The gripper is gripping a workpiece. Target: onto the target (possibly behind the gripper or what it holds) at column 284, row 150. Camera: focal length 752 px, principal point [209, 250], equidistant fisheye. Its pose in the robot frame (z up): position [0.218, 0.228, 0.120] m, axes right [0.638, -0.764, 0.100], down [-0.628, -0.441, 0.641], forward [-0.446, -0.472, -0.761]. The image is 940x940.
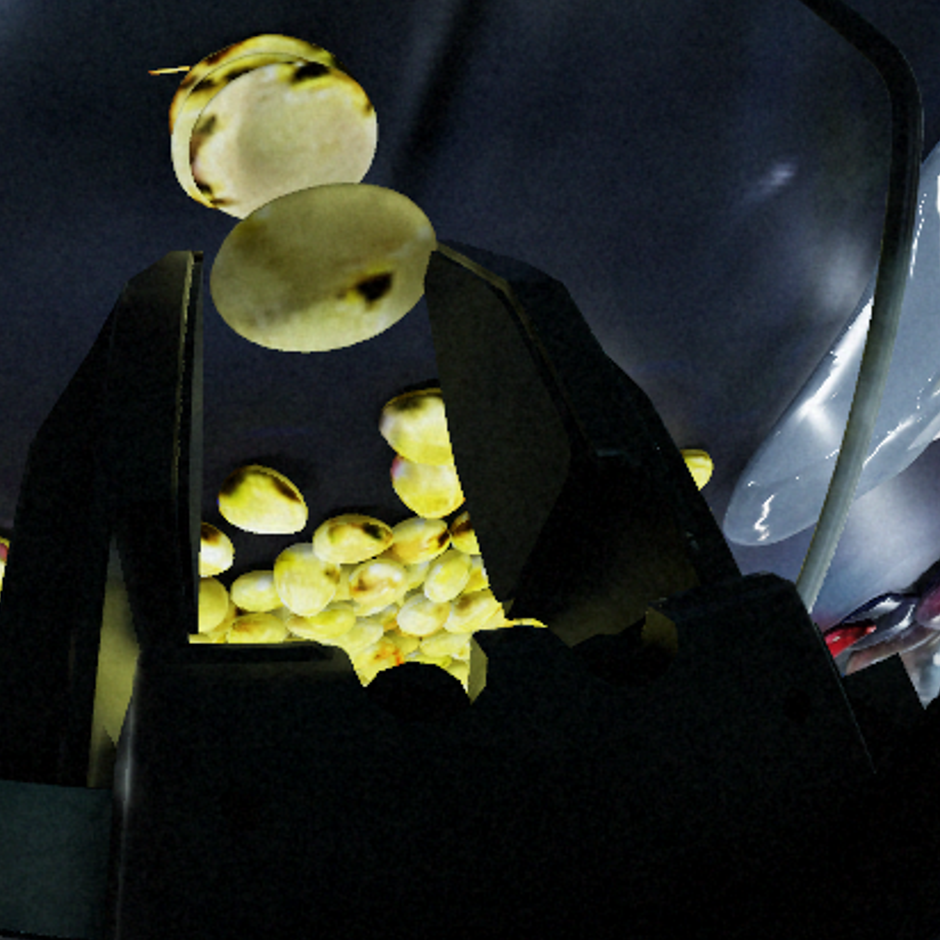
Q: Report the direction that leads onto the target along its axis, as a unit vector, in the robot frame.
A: [0.00, 0.00, -1.00]

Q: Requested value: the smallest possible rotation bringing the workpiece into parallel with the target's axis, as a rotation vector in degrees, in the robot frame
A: [-3, 3, 0]

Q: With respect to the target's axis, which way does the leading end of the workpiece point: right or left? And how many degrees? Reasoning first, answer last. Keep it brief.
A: Leading end at [323, 265]
10 mm back along its center line: [338, 317]
If it were straight, that would be at [339, 314]
The difference has a component of 1.9 px left
At about 7.44 px/mm, that's 1.9 / 7.44 = 0.3 mm
Its rear end leans asin(0.3 / 10) = 2° that way, so its leading end points right
=> right, 2°

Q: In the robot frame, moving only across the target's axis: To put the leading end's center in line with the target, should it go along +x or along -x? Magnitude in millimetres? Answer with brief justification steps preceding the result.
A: Move right ≈ -0.1 mm, along [0.86, -0.52, 0.00]
Move to the far side ≈ -0.4 mm, along [-0.52, -0.86, 0.00]
x: -0.1 × 0.86 + -0.4 × -0.52 = 0.1 mm
=> +x, 0.1 mm

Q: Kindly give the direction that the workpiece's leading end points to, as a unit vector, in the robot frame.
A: [0.06, 0.05, -1.00]

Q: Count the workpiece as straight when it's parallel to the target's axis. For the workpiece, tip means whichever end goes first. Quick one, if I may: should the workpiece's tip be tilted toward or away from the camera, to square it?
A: Away

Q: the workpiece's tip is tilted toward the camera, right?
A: yes
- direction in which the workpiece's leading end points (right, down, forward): [-0.10, -0.70, 0.71]
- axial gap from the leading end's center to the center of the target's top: 30.1 mm
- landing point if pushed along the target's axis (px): [285, 151]
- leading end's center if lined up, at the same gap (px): [322, 263]
